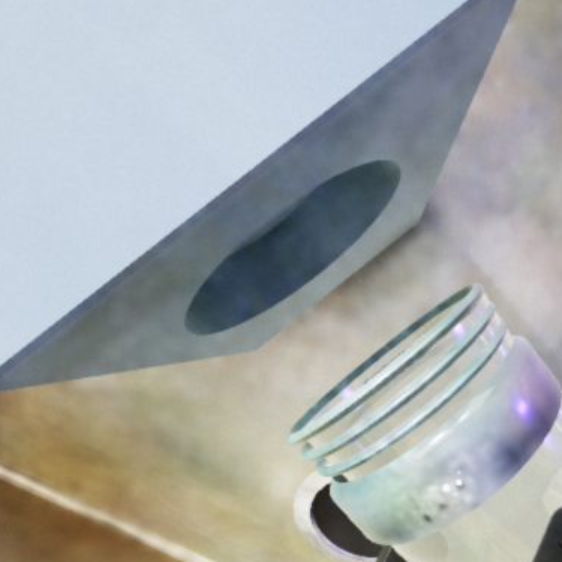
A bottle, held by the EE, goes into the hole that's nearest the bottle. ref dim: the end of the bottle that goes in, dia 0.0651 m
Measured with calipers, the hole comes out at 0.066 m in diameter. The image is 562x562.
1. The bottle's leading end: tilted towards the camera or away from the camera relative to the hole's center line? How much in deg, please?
0°

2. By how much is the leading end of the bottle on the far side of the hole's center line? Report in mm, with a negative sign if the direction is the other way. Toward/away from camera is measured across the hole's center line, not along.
-14

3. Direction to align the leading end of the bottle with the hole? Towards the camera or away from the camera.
Away

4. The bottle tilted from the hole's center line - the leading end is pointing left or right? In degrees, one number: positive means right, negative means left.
0
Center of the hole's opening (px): x=301, y=256
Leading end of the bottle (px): x=379, y=356
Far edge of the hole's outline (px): x=316, y=275
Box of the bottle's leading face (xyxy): [281, 280, 479, 440]
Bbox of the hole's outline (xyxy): [184, 160, 400, 335]
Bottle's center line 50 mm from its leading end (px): x=486, y=487
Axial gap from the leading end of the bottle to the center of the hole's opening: 30 mm
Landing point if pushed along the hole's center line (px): x=288, y=245
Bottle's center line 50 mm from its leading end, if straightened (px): x=486, y=488
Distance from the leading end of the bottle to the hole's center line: 14 mm
